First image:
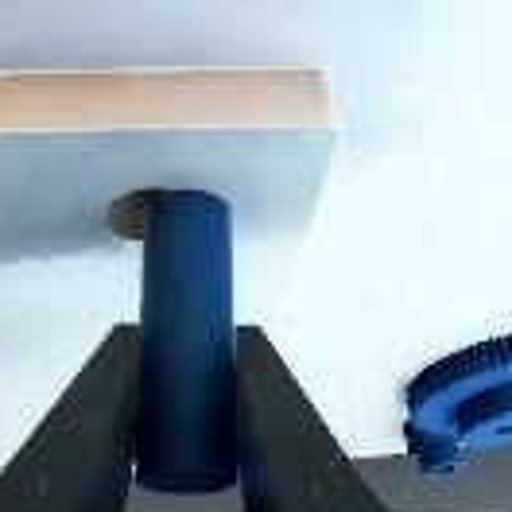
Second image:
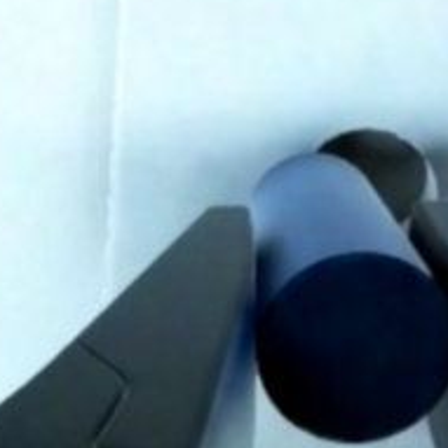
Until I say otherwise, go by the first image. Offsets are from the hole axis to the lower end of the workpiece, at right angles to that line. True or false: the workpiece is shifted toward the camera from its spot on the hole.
True
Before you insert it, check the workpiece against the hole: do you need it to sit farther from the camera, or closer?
Farther
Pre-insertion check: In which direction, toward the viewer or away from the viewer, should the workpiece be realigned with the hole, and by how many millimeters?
Away from the viewer, 2 mm
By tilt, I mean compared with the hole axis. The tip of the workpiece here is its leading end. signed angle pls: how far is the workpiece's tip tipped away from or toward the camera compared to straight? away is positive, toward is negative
-2°
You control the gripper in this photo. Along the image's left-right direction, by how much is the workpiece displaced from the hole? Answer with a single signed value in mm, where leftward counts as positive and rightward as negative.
-6 mm
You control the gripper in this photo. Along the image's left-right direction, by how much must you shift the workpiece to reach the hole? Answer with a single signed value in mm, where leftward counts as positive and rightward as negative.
+6 mm
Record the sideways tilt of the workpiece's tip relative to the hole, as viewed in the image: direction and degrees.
Right, 5°
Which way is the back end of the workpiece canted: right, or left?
It's canted left.
